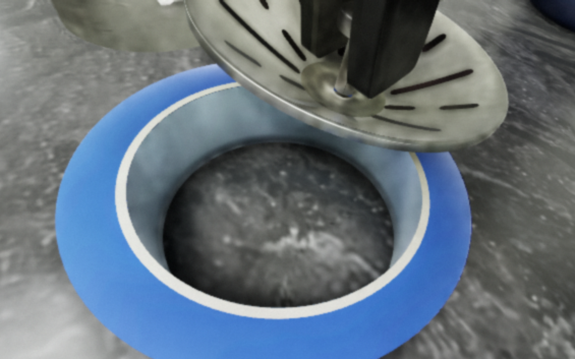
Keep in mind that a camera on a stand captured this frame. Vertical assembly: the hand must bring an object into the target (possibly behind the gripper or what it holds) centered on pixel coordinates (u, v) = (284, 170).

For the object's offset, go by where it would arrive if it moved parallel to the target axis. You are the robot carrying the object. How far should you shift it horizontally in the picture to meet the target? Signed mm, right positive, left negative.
-14 mm
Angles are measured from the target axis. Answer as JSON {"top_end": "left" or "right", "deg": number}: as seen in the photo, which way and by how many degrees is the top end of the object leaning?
{"top_end": "right", "deg": 7}
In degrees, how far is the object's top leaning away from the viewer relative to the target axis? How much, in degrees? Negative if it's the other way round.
2
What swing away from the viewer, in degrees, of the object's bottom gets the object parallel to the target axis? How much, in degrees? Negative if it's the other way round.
2
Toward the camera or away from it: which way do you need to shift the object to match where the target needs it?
Toward
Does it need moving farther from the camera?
No.
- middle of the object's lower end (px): (343, 93)
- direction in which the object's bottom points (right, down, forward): [-0.26, 0.51, 0.82]
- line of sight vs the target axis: 44°
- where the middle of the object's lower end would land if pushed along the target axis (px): (340, 108)
